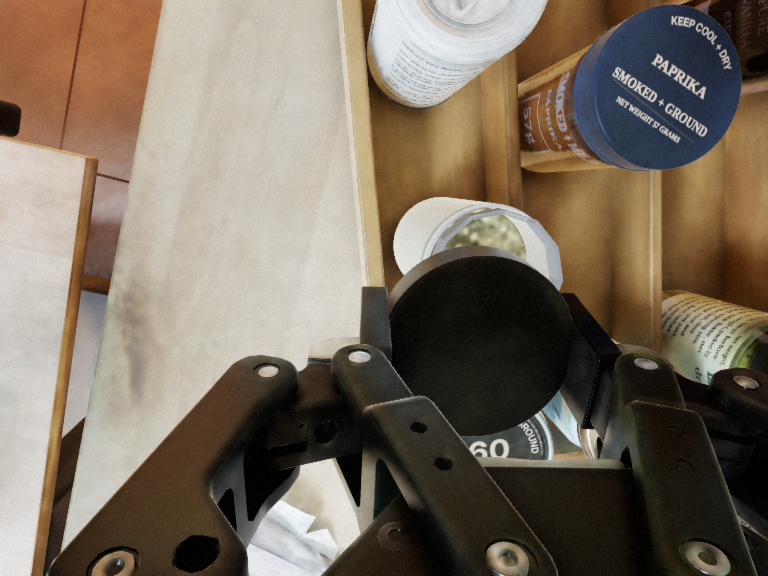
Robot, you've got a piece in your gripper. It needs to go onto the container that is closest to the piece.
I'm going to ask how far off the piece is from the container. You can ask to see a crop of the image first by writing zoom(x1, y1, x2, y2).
zoom(220, 116, 680, 576)
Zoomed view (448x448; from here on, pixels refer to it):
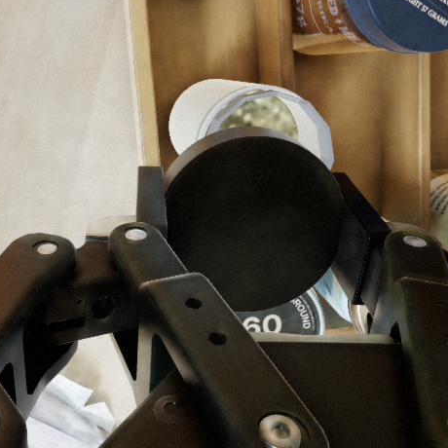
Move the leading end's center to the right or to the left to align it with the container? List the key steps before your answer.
Leading end at (242, 212), container at (270, 156)
Gap along the axis ≈ 31.0 mm
Pushed straight on, it lands at (221, 188)
Its miss has a component of 48.4 px to the left
Scale that way ≈ 2.89 px/mm
Offset = 48.4 / 2.89 = 16.7 mm
So: right
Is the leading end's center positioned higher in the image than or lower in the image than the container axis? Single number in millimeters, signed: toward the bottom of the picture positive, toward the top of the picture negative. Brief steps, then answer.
Leading end at (242, 212), container at (270, 156)
Gap along the axis ≈ 31.0 mm
Pushed straight on, it lands at (221, 188)
Its miss has a component of 31.1 px toward the bottom of the picture
Scale that way ≈ 2.89 px/mm
Offset = 31.1 / 2.89 = 10.8 mm
So: 10.8
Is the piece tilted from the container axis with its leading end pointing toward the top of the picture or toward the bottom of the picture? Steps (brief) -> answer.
Leading end at (242, 212)
10 mm back along its center line: (249, 225)
If it were straight, that would be at (251, 222)
The difference has a component of 4.0 px toward the bottom of the picture
At about 3.6 px/mm, that's 4.0 / 3.6 = 1.1 mm
Its tail end leans asin(1.1 / 10) = 6° that way, so its leading end points toward the top of the picture
So: up
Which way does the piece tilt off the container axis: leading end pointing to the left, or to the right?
right
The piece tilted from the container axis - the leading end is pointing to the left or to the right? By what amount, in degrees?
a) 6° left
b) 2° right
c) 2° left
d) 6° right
b
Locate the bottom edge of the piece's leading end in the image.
(238, 291)
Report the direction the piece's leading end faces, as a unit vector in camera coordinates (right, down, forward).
[-0.05, -0.29, 0.96]
